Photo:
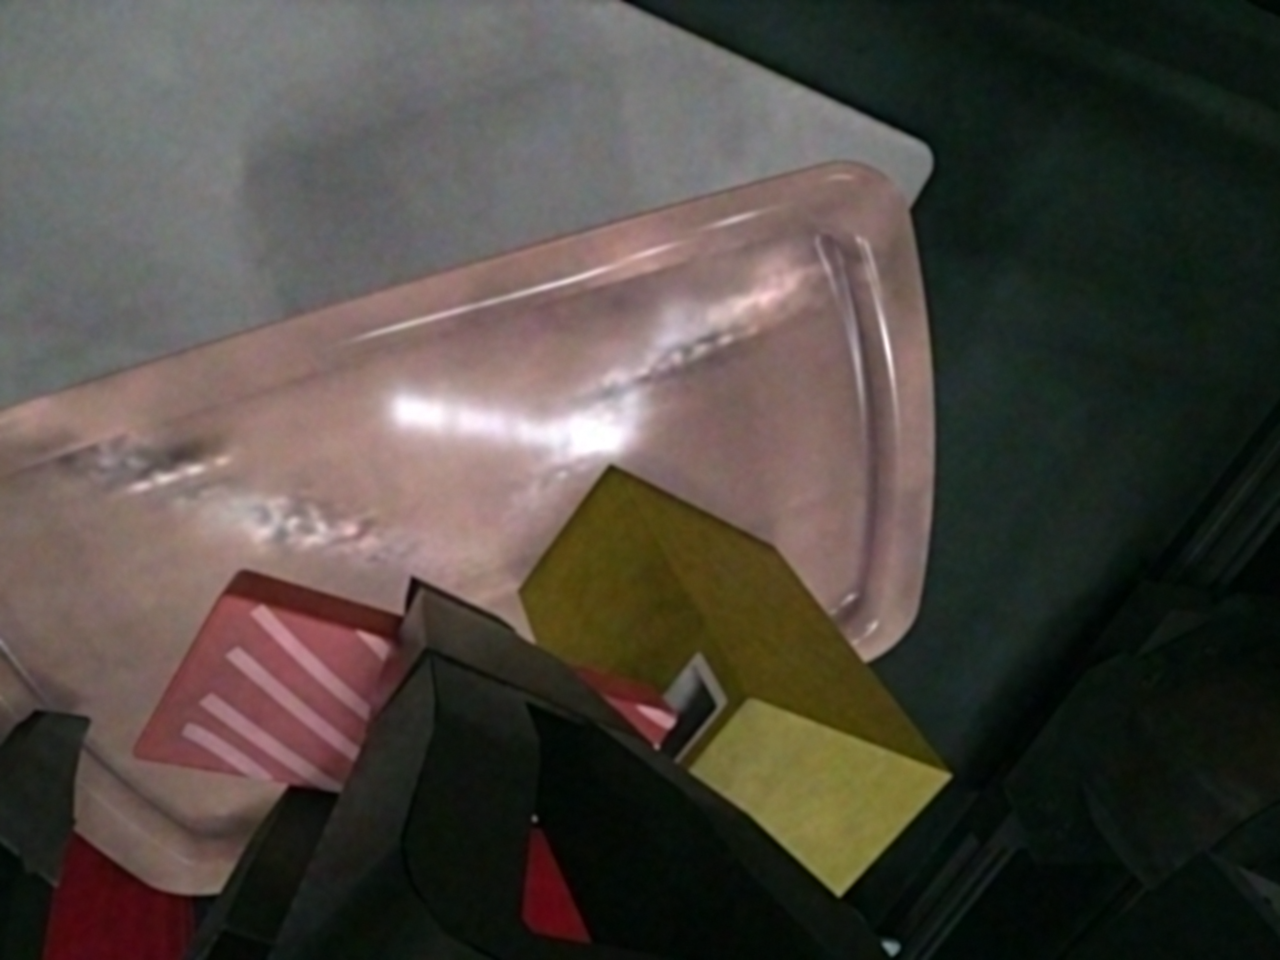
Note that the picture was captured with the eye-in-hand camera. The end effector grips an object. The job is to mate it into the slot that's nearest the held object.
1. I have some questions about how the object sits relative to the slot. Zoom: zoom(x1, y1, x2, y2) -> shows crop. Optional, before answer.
zoom(140, 240, 860, 960)
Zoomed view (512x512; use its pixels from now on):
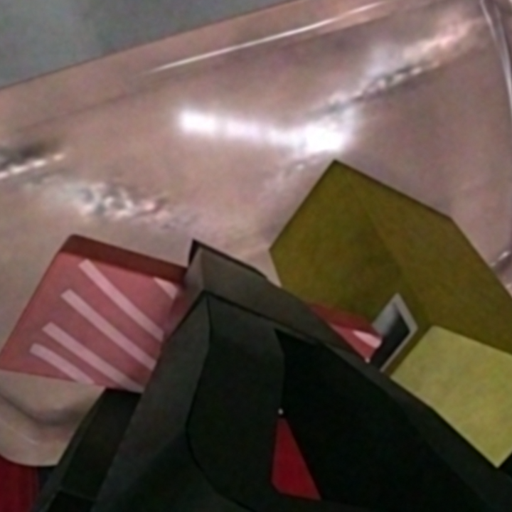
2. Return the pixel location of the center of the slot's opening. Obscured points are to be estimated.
(371, 354)
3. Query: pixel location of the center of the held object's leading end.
(349, 368)
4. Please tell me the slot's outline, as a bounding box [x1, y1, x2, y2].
[334, 300, 411, 409]
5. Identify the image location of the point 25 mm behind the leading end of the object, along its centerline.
(269, 350)
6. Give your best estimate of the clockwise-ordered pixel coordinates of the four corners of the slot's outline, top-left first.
(394, 300), (411, 332), (347, 409), (334, 375)
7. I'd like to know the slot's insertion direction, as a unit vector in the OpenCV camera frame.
[0.76, 0.39, 0.52]
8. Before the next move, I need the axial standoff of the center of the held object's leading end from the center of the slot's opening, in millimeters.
5.6
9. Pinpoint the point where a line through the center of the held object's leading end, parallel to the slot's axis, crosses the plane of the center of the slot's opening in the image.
(366, 373)
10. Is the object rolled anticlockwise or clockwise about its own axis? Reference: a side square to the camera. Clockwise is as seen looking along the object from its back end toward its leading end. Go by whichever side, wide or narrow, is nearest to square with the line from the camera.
Clockwise
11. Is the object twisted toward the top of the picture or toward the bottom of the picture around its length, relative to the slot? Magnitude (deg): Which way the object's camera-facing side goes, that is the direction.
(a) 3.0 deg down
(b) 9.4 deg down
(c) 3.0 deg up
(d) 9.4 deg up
d
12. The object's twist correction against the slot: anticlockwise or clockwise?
The twist correction is clockwise.
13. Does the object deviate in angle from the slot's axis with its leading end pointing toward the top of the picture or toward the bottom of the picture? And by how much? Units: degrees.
3.3 deg up
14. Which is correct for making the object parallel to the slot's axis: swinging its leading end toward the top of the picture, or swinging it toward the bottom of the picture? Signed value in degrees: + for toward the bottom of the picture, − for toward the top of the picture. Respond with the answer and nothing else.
3.3
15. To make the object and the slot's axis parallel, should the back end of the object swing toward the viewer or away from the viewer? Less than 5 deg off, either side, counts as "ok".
Away
